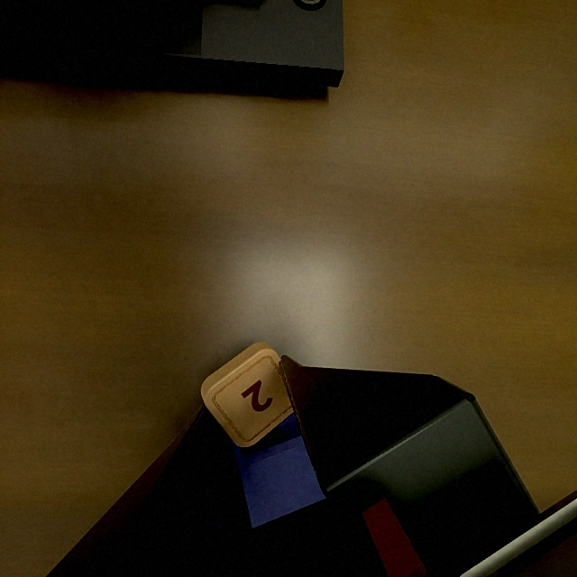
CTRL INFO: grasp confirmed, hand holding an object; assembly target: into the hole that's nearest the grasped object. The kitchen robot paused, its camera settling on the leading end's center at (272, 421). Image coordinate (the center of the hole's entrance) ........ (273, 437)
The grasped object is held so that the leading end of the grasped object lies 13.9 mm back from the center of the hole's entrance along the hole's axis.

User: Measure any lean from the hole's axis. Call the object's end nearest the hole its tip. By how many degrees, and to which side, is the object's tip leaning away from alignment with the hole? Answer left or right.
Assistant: 13.9 degrees, right
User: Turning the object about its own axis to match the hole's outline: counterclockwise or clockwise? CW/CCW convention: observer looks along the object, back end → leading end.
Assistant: Clockwise
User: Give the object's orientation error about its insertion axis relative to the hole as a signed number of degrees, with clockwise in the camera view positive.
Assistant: -13.3°
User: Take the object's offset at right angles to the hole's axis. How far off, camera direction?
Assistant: 8 mm too close to the camera.
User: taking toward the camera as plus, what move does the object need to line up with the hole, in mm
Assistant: -8 mm
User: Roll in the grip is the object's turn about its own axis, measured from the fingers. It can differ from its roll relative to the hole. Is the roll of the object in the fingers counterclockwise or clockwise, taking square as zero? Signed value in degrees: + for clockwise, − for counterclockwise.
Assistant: -13.4
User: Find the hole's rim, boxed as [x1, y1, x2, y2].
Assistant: [237, 417, 311, 459]
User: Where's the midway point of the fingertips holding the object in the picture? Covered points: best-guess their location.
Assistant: (265, 410)
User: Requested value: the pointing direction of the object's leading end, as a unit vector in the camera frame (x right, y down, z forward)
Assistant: [0.45, 0.82, 0.35]
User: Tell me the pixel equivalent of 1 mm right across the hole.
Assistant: 2.6
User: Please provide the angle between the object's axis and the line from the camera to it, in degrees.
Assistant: 51.5
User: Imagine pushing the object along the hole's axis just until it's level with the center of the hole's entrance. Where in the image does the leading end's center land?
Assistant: (281, 450)
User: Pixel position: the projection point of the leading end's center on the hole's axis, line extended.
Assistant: (264, 408)
